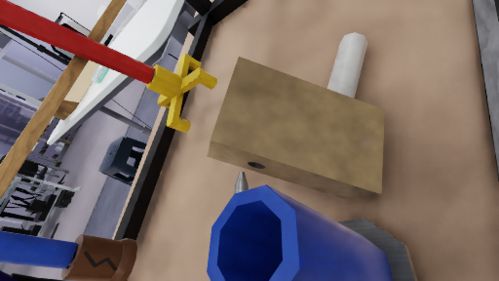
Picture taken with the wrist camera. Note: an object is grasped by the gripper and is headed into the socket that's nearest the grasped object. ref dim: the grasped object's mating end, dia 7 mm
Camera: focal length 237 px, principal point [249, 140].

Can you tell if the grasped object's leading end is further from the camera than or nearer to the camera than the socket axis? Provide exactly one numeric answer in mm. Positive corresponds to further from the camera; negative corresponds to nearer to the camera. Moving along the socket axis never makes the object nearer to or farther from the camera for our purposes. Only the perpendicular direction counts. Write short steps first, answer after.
Leading end at [241, 172], socket at [256, 165]
Gap along the axis ≈ 3.1 mm
Pushed straight in, it lands at [243, 166]
Its miss has a component of 4.4 px further from the camera
Scale that way ≈ 0.54 px/mm
Offset = 4.4 / 0.54 = 8.1 mm
So: 8.1
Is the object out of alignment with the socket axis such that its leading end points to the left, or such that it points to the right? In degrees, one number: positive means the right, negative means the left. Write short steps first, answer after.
Leading end at [241, 172]
10 mm back along its center line: [241, 191]
If it were straight, that would be at [236, 190]
The difference has a component of 4.7 px to the right
At about 1.97 px/mm, that's 4.7 / 1.97 = 2.4 mm
Its back end leans asin(2.4 / 10) = 14° that way, so its leading end points to the left
So: -14
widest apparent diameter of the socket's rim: 15 px
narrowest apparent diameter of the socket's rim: 4 px
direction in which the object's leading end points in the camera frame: [0.01, -0.95, 0.32]
